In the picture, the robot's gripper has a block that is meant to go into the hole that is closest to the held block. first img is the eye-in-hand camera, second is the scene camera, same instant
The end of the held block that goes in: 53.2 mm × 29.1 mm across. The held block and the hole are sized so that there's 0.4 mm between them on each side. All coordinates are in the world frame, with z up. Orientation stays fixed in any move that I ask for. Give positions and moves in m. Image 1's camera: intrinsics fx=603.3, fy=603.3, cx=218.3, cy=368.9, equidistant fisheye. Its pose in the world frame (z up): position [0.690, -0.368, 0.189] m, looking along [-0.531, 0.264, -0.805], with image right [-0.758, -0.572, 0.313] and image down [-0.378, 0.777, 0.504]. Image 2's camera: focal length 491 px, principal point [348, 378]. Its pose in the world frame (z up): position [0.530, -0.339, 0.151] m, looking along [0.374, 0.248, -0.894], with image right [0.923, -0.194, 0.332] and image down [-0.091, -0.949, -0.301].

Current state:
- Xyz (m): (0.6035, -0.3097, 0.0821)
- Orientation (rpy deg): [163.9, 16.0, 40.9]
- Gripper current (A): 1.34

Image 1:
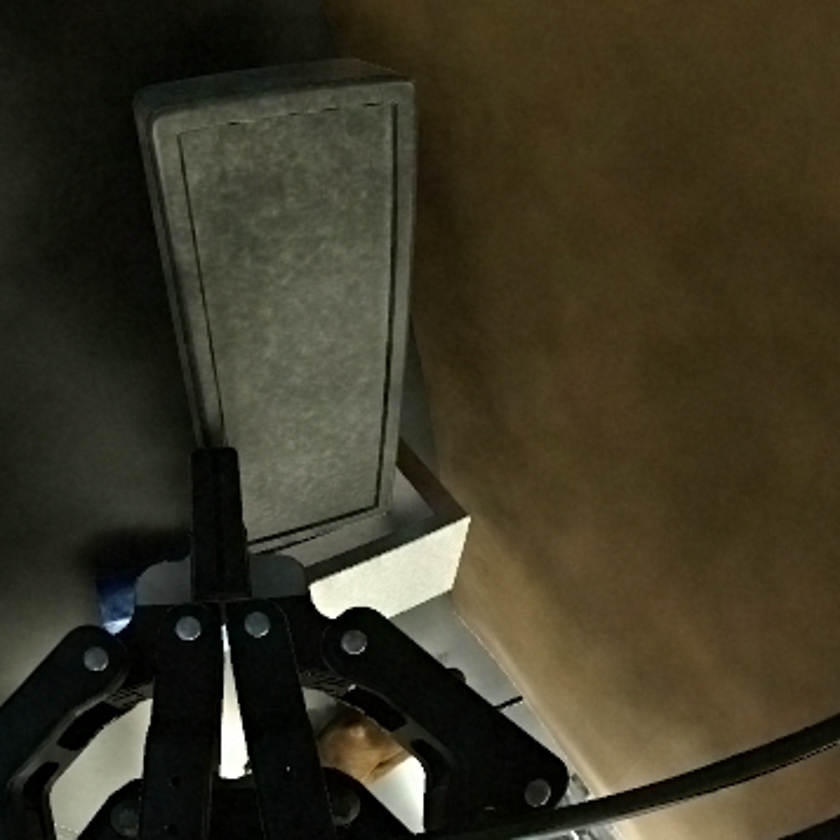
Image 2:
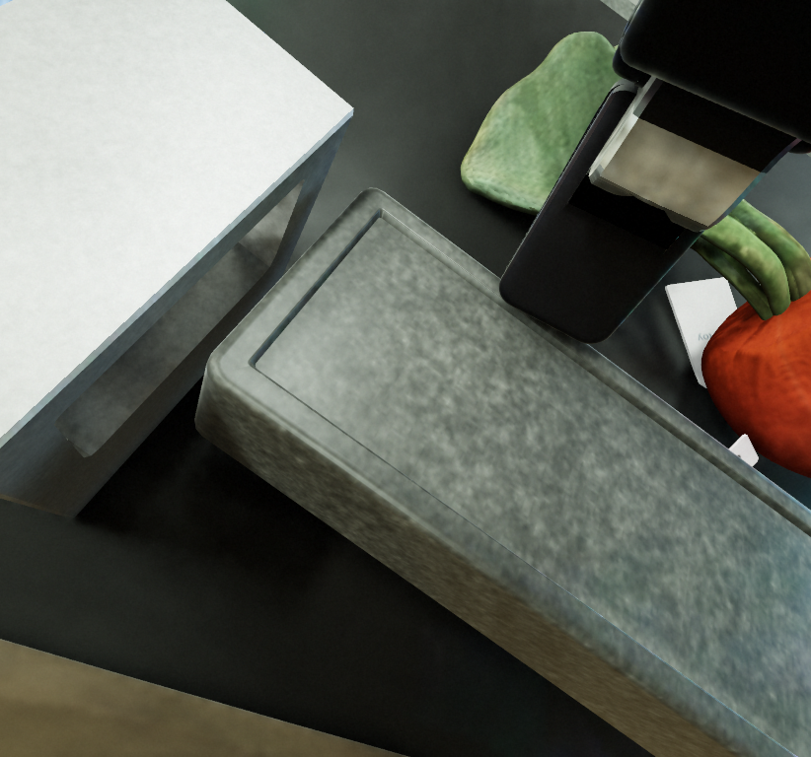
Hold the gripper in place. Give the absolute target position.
(0.6035, -0.3097, 0.0821)
